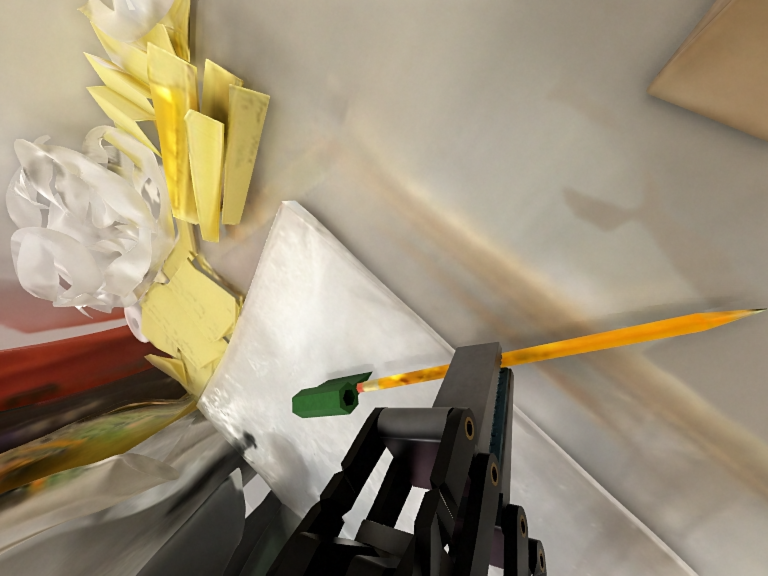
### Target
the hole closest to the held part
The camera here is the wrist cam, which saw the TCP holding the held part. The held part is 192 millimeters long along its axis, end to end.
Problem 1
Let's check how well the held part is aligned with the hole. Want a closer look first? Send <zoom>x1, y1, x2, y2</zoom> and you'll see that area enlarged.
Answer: <zoom>310, 340, 410, 440</zoom>
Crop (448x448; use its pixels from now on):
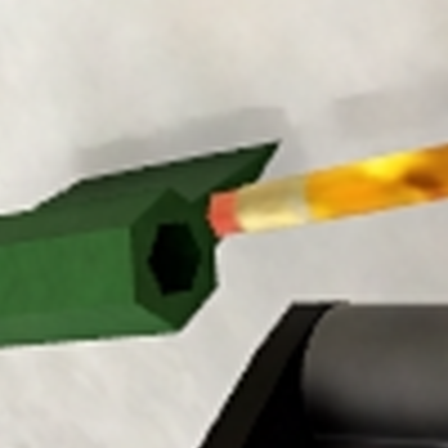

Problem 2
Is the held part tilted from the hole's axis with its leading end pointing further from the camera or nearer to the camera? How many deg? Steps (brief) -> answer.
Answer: Leading end at [216, 216]
30 mm back along its center line: [383, 183]
If it were straight, that would be at [373, 192]
The difference has a component of 12.2 px further from the camera
At about 4.13 px/mm, that's 12.2 / 4.13 = 3.0 mm
Its tail end leans asin(3.0 / 30) = 6° that way, so its leading end points nearer to the camera
So: nearer, 6°

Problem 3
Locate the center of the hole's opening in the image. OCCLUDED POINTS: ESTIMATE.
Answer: [175, 257]

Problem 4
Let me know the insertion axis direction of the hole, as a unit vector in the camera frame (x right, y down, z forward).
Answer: [-0.78, 0.31, 0.54]

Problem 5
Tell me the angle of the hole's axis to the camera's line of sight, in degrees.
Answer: 45°

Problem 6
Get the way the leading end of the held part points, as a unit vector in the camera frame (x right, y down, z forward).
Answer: [-0.83, 0.32, 0.45]

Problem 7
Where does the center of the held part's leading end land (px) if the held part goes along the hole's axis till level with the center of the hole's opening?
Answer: [171, 222]
